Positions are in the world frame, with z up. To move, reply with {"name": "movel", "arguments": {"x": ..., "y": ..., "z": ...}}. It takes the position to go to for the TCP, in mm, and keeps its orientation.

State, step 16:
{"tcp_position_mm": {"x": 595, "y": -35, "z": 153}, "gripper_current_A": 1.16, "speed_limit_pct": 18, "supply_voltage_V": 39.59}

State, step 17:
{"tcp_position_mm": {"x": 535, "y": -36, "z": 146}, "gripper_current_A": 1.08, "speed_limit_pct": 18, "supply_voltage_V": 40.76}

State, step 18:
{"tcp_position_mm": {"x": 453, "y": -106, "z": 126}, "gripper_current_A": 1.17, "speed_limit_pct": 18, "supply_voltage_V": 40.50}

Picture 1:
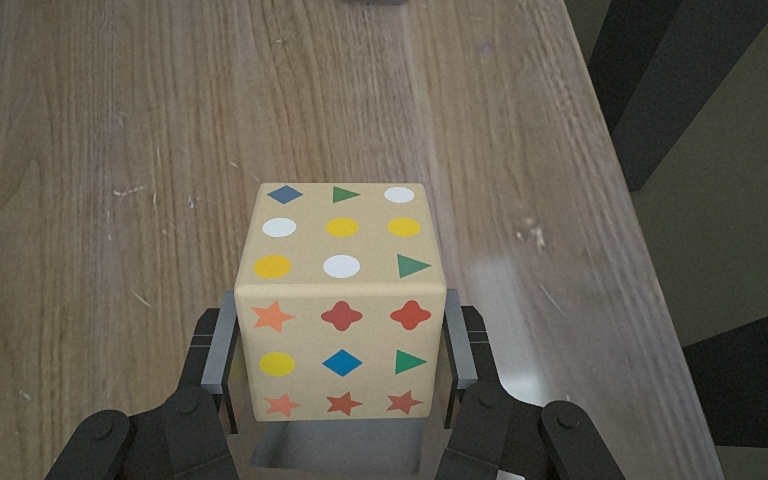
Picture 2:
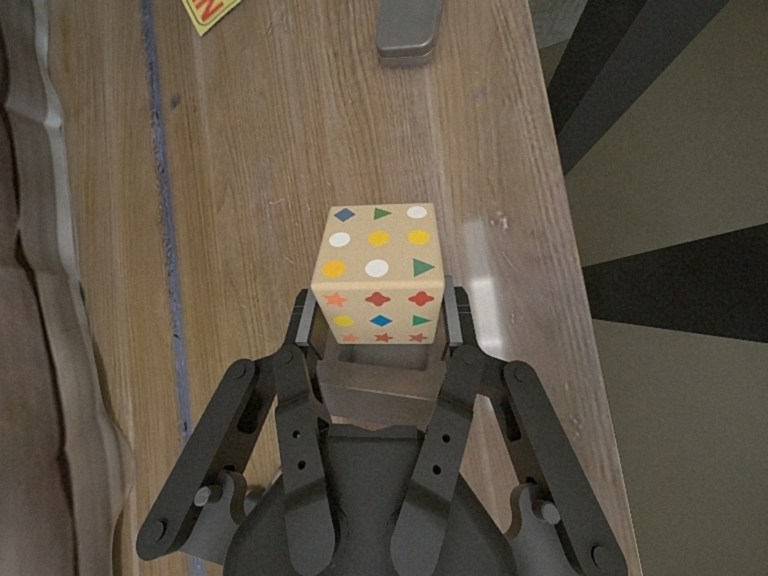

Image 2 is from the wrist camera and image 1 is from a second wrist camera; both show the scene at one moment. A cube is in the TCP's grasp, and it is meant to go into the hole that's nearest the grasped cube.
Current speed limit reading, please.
18%
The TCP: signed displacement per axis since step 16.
{"x": -142, "y": -71, "z": -27}
